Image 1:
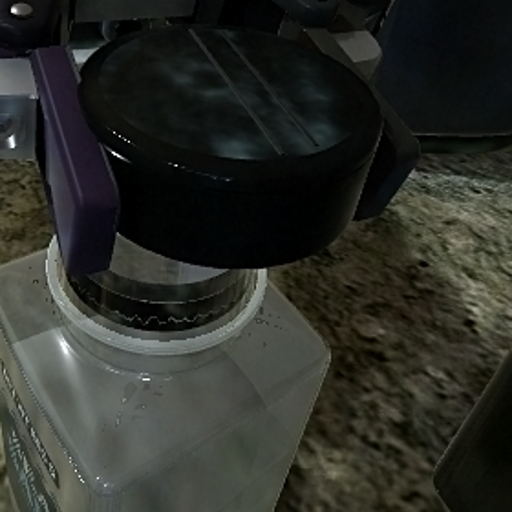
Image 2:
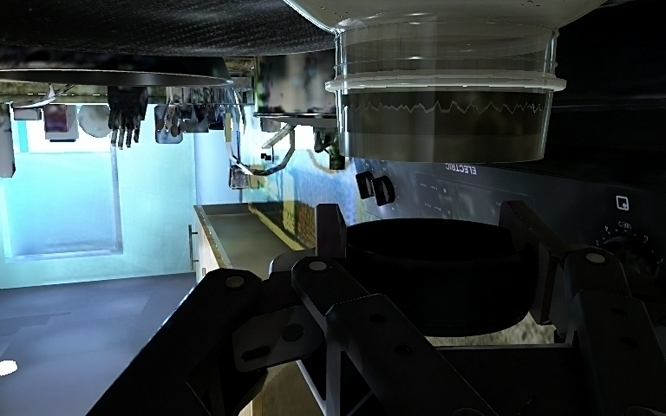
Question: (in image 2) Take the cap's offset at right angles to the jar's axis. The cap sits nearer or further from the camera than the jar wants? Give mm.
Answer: Further, 16.9 mm.

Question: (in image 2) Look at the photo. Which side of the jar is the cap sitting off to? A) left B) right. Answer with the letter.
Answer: A

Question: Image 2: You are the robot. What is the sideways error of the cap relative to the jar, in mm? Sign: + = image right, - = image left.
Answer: -1.0 mm

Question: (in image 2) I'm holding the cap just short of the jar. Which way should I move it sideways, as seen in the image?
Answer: Right.
